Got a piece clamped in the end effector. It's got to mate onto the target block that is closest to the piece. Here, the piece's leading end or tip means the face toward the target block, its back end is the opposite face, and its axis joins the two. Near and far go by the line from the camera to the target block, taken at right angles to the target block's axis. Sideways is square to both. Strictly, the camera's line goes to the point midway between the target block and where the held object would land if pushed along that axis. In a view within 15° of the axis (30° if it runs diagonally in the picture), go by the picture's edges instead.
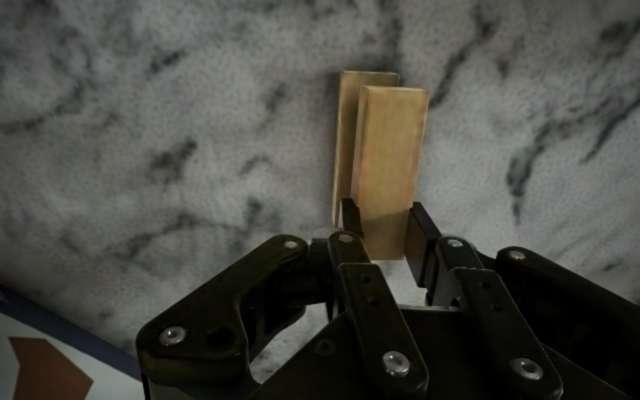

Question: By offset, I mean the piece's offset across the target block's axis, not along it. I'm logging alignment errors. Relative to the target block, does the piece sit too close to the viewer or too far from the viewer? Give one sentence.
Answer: It sits too far from the viewer.
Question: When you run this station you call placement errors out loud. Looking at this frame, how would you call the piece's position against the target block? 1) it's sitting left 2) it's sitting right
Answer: 2
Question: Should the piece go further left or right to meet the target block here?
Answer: left
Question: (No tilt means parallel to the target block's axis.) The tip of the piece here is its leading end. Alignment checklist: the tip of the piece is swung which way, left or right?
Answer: left
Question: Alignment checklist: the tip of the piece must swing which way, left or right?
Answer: right
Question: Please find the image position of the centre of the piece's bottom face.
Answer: [379, 172]
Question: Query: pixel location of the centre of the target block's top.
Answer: [364, 157]
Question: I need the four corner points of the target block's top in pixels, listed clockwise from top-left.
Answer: [342, 71], [400, 73], [383, 229], [333, 228]
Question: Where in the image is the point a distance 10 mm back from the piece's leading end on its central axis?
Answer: [385, 179]
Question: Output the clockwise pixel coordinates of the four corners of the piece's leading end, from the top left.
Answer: [359, 85], [417, 87], [395, 245], [345, 245]
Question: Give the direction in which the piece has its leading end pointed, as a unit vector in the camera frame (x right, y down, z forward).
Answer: [-0.10, -0.37, 0.92]
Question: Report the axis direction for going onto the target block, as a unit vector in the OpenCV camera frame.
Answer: [-0.04, -0.38, 0.92]
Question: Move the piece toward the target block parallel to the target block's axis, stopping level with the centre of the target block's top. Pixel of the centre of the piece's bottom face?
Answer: [375, 166]
